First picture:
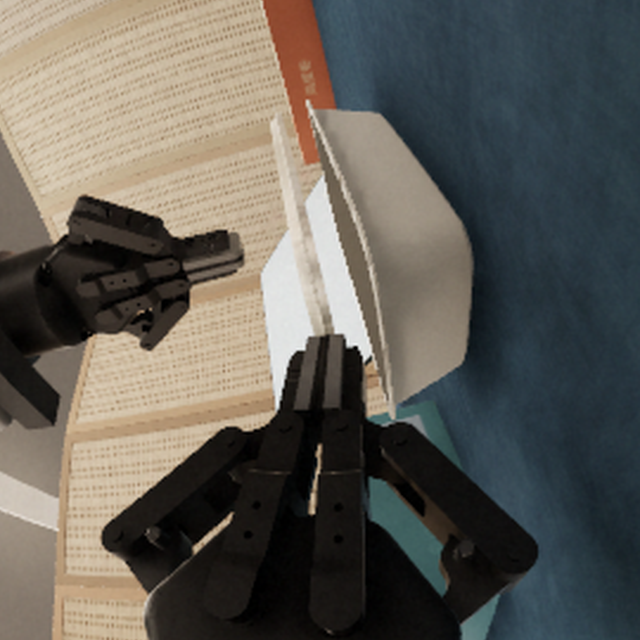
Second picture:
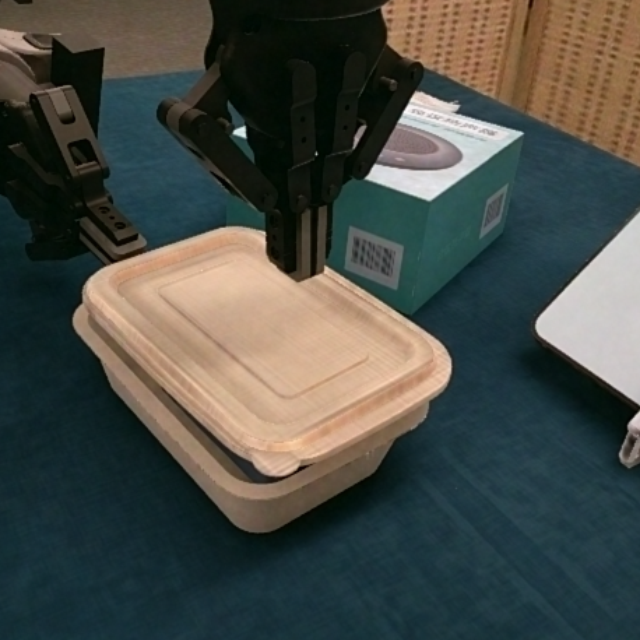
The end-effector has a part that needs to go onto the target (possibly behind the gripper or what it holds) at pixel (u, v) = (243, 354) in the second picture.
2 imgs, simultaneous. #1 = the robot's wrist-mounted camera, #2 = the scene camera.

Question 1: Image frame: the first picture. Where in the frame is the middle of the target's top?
(346, 242)
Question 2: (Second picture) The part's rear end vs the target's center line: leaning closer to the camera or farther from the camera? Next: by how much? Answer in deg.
closer, 1°
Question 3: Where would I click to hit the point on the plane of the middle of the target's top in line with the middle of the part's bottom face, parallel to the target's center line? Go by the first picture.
(346, 243)
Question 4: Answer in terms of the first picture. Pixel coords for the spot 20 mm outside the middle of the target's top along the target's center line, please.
(312, 251)
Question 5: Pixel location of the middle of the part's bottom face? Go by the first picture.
(314, 251)
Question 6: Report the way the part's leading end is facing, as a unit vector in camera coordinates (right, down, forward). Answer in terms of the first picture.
[0.97, -0.23, -0.05]
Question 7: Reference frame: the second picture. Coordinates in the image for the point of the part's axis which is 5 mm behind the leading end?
(259, 318)
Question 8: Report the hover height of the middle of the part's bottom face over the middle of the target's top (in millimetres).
19 mm
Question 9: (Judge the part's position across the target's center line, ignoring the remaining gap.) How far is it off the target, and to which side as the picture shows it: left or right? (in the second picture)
7 mm to the right
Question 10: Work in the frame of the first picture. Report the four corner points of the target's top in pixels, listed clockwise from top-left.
(302, 88), (372, 258), (395, 439), (336, 237)
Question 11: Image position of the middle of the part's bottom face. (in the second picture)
(258, 326)
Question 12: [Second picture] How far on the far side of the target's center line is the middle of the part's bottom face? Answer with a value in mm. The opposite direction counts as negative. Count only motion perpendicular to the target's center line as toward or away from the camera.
-1
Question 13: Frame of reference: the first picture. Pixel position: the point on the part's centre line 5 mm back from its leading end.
(306, 253)
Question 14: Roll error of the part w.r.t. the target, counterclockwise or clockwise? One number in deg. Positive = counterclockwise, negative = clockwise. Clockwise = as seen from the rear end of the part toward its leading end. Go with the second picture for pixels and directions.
1
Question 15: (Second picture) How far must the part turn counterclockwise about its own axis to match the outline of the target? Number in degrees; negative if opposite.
-1
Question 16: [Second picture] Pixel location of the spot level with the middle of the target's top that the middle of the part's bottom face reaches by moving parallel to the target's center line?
(256, 356)
